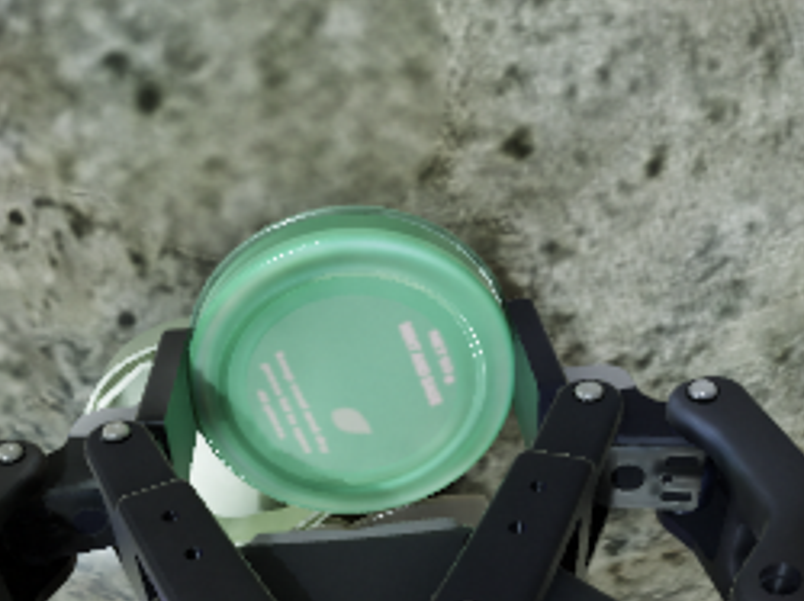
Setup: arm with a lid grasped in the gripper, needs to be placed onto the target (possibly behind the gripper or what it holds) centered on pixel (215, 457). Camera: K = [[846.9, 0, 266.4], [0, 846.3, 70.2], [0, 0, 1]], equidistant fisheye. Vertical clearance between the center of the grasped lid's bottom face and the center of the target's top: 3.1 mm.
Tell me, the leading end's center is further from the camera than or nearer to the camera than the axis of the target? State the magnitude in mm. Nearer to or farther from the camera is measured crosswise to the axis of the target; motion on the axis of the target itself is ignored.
35.5 mm nearer
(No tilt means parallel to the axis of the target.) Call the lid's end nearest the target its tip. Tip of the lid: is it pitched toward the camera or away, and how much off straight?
Away, 2°
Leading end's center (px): (350, 356)
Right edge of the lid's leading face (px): (509, 366)
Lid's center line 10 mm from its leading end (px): (352, 379)
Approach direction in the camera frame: [0.08, -0.21, 0.98]
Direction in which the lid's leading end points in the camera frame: [0.07, -0.18, 0.98]
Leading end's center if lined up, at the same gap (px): (214, 465)
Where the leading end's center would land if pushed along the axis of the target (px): (350, 349)
